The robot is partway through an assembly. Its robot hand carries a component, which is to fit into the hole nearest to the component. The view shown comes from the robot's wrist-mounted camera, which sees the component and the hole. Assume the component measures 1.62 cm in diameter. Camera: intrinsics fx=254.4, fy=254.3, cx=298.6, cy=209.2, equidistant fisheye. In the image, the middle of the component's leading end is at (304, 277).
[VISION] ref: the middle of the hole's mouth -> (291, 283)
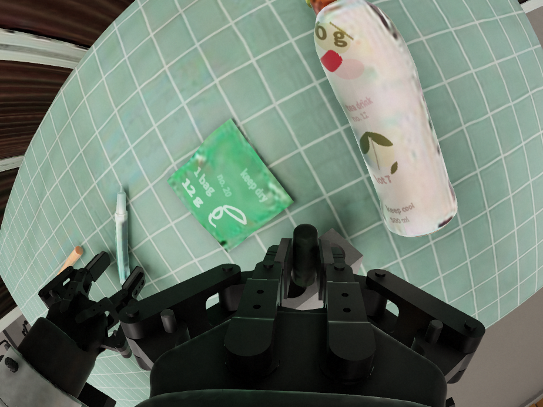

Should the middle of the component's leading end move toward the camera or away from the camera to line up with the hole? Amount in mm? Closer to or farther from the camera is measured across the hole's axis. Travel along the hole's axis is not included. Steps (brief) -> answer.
Leading end at (304, 277), hole at (291, 283)
Gap along the axis ≈ 6.0 mm
Pushed straight in, it lands at (304, 281)
Its miss has a component of 1.5 px away from the camera
Scale that way ≈ 1.29 px/mm
Offset = 1.5 / 1.29 = 1.2 mm
Final answer: toward, 1.2 mm
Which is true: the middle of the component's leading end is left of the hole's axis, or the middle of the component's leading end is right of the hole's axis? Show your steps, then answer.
Leading end at (304, 277), hole at (291, 283)
Gap along the axis ≈ 6.0 mm
Pushed straight in, it lands at (304, 281)
Its miss has a component of 12.9 px right
Scale that way ≈ 1.44 px/mm
Offset = 12.9 / 1.44 = 9.0 mm
Final answer: right
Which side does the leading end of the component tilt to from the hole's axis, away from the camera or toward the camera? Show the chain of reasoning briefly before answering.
Leading end at (304, 277)
30 mm back along its center line: (305, 245)
If it were straight, that would be at (303, 254)
The difference has a component of 8.7 px away from the camera
At about 1.44 px/mm, that's 8.7 / 1.44 = 6.0 mm
Its back end leans asin(6.0 / 30) = 12° that way, so its leading end points toward the camera
Final answer: toward
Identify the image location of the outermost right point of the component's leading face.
(316, 276)
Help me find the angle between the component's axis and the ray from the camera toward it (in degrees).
38°
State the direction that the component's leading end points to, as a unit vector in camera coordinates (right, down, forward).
[0.00, 0.80, 0.60]
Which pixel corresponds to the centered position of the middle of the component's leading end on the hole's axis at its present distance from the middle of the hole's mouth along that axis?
(291, 279)
